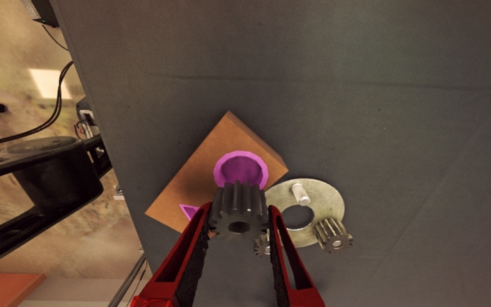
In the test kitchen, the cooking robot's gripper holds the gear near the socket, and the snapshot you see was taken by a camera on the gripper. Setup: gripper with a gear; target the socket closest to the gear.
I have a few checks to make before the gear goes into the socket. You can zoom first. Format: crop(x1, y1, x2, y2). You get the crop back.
crop(170, 140, 280, 250)
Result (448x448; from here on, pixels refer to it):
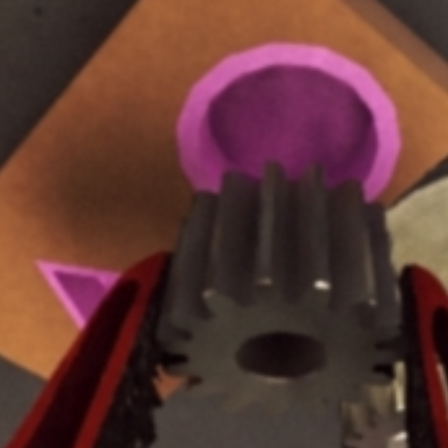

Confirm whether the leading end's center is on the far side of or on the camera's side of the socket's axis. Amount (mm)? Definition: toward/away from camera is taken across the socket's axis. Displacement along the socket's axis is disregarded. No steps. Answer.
camera's side, 0.2 mm

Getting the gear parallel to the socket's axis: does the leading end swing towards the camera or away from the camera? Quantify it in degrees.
away, 10.7 degrees

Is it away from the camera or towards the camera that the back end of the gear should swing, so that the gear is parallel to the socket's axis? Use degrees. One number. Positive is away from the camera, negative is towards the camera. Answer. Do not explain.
-10.7

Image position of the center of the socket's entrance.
(288,145)

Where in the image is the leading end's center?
(286,234)

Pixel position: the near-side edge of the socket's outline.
(292,63)

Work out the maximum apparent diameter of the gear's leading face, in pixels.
208 px

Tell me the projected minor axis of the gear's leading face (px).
136 px

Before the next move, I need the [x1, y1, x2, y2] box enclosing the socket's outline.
[199, 64, 378, 217]

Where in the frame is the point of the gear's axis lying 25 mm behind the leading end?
(282,356)

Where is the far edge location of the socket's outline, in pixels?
(285,218)

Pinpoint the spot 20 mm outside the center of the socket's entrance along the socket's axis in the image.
(286,194)

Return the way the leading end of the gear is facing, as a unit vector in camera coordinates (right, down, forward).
[-0.01, -0.56, 0.83]

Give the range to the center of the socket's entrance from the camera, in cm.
15.0 cm

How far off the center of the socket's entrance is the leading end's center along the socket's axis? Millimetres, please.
33.3 mm

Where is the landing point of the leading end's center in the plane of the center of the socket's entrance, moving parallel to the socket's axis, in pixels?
(289,145)

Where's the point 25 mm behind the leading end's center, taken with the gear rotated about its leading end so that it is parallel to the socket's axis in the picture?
(281,338)
